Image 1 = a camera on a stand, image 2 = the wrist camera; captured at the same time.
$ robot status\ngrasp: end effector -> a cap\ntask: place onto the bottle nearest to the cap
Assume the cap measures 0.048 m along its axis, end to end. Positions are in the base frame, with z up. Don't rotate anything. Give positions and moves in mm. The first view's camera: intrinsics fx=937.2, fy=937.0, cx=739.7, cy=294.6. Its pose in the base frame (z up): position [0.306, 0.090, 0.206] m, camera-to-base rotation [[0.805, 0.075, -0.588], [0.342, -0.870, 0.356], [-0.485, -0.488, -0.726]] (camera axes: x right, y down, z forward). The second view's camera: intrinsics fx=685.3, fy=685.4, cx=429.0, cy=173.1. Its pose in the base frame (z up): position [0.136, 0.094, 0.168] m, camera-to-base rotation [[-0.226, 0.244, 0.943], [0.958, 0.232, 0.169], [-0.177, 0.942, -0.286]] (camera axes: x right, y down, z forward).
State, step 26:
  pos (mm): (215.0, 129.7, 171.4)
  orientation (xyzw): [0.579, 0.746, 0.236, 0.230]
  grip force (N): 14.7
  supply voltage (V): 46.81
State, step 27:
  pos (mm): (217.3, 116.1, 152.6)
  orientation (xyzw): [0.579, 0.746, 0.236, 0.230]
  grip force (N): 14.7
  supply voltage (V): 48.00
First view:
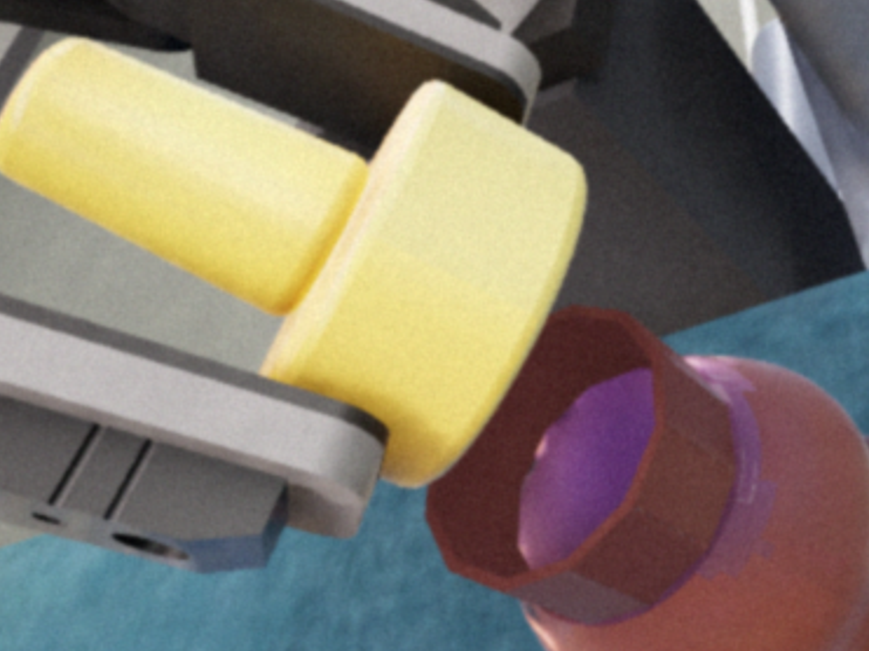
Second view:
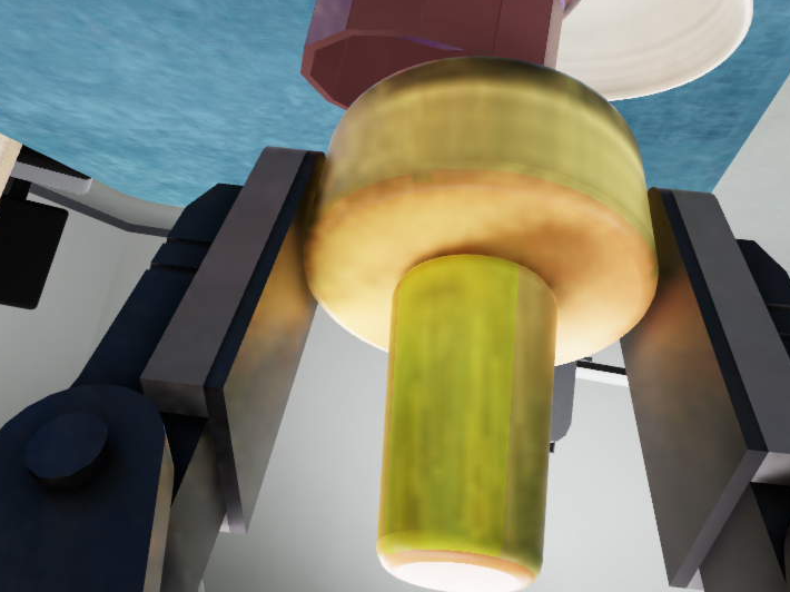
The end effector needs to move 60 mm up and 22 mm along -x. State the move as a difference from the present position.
(-22.0, 0.0, 60.0)
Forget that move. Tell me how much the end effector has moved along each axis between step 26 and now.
(2.3, -13.6, -18.8)
